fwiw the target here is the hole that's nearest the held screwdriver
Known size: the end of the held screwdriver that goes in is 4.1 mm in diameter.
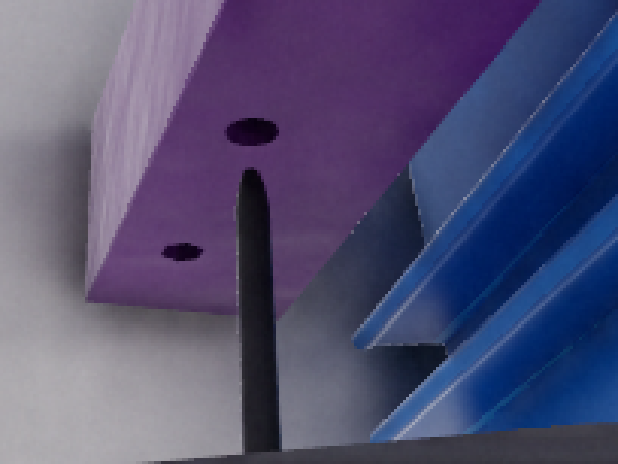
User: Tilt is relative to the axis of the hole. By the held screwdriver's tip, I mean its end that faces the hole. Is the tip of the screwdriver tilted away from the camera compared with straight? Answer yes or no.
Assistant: yes
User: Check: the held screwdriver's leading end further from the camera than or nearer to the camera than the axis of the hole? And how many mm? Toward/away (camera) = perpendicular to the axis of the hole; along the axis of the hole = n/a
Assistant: 6.7 mm nearer
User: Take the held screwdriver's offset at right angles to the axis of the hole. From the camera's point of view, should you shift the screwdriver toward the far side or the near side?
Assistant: The far side
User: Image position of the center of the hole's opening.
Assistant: (251, 132)
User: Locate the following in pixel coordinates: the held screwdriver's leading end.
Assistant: (250, 170)
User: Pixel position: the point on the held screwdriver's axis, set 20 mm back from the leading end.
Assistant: (256, 308)
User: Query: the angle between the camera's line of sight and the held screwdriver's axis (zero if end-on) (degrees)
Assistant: 52
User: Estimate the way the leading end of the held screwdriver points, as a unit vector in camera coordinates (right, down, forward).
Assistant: [-0.02, -0.79, 0.62]
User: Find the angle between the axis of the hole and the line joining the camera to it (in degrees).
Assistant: 59
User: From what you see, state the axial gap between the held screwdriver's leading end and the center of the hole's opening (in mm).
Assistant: 9.4
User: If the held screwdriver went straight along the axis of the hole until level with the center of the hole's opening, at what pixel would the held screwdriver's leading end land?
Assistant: (249, 105)
